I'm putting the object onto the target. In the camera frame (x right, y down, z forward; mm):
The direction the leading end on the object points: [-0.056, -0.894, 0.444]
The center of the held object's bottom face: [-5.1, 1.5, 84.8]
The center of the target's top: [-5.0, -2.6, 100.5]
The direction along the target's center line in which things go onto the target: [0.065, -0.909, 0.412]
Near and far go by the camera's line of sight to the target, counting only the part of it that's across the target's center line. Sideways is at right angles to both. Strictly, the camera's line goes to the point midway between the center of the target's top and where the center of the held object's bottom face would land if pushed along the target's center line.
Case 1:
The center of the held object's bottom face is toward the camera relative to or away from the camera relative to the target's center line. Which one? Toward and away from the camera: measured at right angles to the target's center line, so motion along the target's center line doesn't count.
Toward
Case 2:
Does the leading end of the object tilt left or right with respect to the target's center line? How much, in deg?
7° left
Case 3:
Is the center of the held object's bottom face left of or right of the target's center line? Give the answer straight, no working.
Left
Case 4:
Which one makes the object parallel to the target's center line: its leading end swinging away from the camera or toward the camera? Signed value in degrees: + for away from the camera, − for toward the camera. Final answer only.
-3
